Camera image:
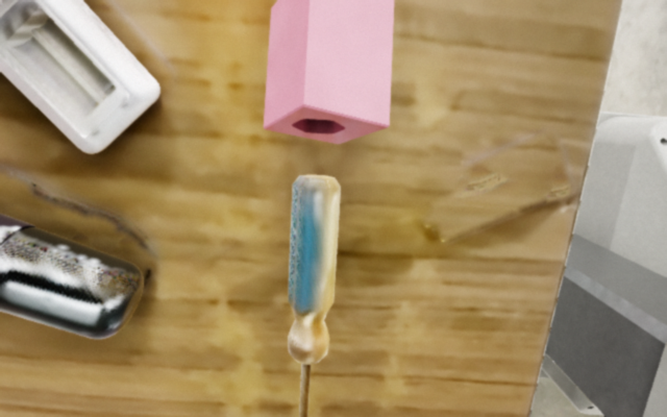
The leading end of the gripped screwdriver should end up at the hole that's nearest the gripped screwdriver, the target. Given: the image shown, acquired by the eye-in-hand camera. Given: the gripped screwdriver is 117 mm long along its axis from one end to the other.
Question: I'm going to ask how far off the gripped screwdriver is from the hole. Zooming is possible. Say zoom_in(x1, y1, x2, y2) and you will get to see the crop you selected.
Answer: zoom_in(190, 50, 550, 410)
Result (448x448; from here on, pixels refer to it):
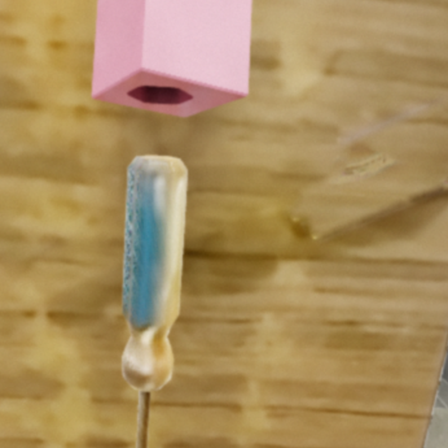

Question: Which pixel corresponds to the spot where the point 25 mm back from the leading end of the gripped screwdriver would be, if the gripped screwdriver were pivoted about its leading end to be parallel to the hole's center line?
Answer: (152, 266)

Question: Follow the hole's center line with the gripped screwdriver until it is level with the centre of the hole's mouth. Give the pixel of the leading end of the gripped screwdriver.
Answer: (161, 90)

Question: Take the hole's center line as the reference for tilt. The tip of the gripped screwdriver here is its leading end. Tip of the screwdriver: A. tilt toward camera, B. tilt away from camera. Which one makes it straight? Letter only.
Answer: B

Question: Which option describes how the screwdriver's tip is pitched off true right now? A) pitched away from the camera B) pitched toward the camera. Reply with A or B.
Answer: B

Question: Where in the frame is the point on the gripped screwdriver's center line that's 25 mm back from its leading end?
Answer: (153, 261)

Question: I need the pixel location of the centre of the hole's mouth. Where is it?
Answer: (160, 95)

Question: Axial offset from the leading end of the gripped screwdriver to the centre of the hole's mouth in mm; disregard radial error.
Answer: 15.1 mm

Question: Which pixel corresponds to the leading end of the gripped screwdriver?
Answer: (158, 155)

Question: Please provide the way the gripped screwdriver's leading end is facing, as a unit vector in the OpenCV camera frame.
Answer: [0.06, -0.98, -0.18]

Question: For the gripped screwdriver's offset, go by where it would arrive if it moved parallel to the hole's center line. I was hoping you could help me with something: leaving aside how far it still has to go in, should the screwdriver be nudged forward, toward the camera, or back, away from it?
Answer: back

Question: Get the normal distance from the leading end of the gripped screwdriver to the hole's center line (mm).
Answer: 4.1 mm
